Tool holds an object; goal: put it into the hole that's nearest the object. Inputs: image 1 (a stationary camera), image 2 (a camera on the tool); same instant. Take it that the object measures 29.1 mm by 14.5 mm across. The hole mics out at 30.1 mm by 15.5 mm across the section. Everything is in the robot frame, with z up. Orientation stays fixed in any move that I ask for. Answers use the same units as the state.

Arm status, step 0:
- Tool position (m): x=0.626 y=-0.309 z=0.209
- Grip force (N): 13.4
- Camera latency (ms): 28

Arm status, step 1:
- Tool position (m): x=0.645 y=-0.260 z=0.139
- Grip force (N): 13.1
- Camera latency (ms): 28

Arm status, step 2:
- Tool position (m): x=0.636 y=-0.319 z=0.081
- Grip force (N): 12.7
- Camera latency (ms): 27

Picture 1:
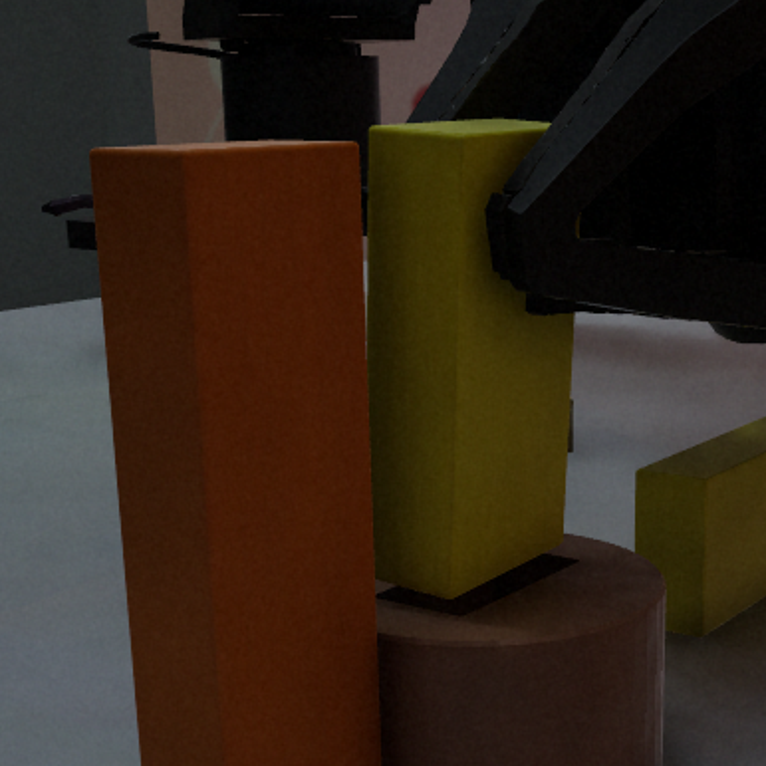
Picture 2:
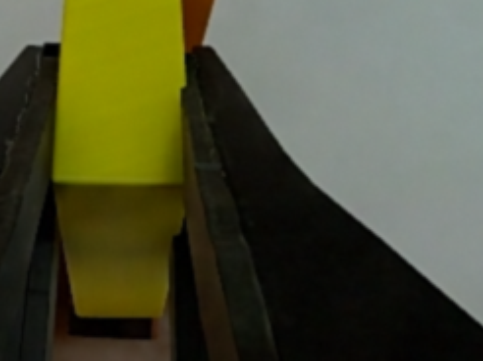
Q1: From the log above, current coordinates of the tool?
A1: x=0.636 y=-0.319 z=0.081
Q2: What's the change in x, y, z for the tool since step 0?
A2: x=0.010 y=-0.010 z=-0.128
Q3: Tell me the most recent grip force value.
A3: 12.7 N
